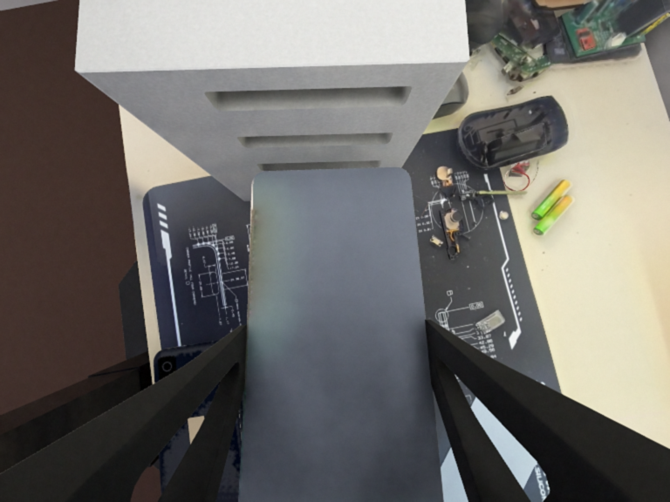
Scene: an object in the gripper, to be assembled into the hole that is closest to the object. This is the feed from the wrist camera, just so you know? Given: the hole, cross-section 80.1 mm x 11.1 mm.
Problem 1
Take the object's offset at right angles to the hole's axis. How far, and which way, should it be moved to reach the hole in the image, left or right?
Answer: 7.7 mm left
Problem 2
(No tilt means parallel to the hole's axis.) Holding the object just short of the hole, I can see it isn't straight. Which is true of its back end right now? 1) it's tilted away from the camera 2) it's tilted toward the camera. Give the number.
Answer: 2
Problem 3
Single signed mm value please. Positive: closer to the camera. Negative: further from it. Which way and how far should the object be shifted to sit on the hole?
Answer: -4.4
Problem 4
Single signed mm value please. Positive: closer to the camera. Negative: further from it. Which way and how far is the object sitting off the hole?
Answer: 4.4
